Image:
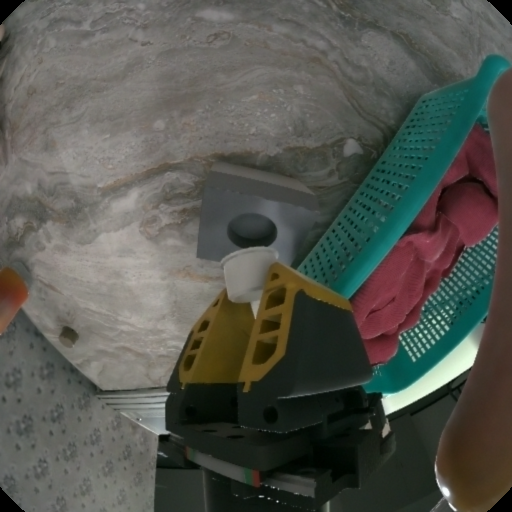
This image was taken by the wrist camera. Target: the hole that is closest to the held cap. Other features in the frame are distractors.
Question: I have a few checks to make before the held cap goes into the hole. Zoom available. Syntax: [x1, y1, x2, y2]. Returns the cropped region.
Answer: [160, 110, 350, 300]
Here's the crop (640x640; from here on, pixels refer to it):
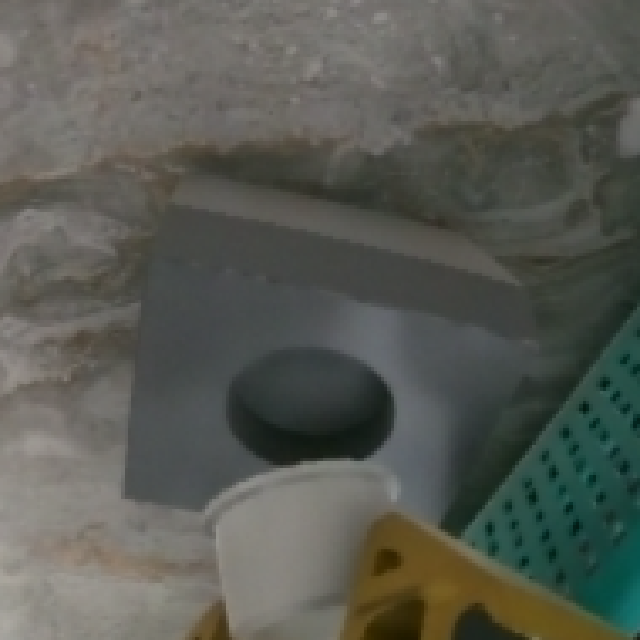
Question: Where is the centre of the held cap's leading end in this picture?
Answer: [300, 504]
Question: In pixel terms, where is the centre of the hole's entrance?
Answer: [310, 414]
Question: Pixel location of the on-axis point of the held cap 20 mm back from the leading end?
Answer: [325, 621]
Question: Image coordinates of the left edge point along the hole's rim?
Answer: [224, 407]
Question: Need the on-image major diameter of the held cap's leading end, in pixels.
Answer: 200 px
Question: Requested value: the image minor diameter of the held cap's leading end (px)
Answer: 71 px
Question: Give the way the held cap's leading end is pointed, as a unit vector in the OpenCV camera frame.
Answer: [-0.20, -0.91, 0.36]
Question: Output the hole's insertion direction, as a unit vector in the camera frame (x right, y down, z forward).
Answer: [0.04, -0.75, 0.66]
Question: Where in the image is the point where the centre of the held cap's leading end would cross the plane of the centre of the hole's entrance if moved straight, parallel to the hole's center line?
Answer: [312, 353]
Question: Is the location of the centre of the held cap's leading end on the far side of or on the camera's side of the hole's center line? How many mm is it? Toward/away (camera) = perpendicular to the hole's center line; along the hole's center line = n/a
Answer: Camera's side, 17 mm
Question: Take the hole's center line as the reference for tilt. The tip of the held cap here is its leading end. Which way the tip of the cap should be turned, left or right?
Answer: It should be turned to the right.
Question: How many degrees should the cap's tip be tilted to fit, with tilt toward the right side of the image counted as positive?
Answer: 15°
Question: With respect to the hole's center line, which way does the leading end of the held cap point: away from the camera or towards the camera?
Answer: Towards
